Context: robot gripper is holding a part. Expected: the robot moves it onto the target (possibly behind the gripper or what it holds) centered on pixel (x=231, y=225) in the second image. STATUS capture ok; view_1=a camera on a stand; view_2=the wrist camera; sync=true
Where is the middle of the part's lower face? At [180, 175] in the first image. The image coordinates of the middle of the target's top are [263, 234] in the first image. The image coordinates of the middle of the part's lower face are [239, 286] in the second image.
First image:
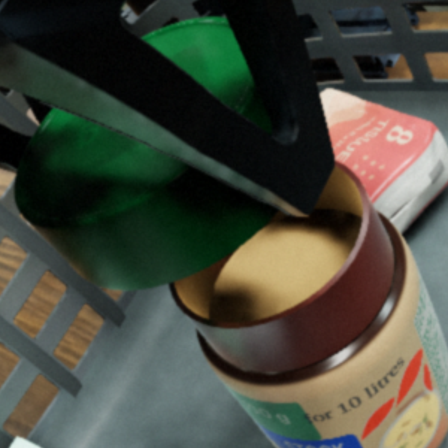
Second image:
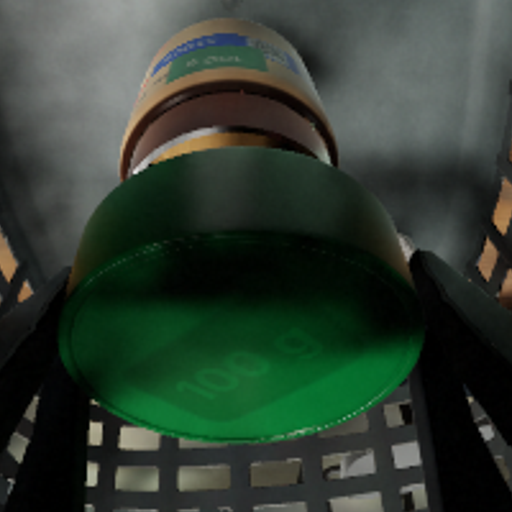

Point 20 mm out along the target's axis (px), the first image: [223, 178]
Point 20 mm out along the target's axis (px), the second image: [233, 280]
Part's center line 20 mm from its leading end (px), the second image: [242, 367]
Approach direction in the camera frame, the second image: [-0.05, -0.60, 0.80]
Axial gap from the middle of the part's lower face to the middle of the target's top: 30 mm
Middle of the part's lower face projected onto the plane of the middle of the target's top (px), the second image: [235, 199]
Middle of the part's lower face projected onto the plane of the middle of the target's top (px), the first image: [243, 258]

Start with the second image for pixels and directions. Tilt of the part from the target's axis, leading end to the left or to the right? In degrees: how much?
Right, 1°

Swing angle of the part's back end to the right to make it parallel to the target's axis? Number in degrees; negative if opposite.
1

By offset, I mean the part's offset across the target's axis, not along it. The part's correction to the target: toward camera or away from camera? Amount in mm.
Away from camera, 8 mm.

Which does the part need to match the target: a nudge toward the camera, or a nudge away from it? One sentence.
It needs a nudge away from the camera.

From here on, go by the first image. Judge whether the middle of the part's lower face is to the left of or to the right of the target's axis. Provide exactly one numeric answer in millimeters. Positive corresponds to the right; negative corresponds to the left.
-8

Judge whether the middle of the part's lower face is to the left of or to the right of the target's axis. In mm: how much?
Left, 8 mm
